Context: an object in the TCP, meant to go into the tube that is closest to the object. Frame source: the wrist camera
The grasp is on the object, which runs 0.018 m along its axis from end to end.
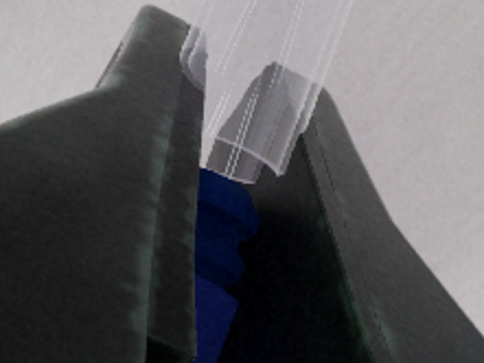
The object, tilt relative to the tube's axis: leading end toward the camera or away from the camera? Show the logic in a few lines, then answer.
If it were straight, the object would be seen about 77° from end-on
It's seen about 72° from end-on
Its tail end leans 77 - 72 = 5° toward the camera, so its leading end points away from the camera
Answer: away
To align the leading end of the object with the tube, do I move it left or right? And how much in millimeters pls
left, 0.3 mm
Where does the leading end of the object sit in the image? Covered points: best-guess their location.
[209, 185]
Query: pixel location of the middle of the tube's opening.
[217, 155]
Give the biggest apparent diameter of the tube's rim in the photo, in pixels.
127 px
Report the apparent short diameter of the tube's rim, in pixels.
31 px
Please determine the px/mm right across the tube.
12.3
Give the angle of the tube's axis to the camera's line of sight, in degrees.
76°
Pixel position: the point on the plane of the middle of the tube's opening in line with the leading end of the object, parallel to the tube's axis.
[218, 161]
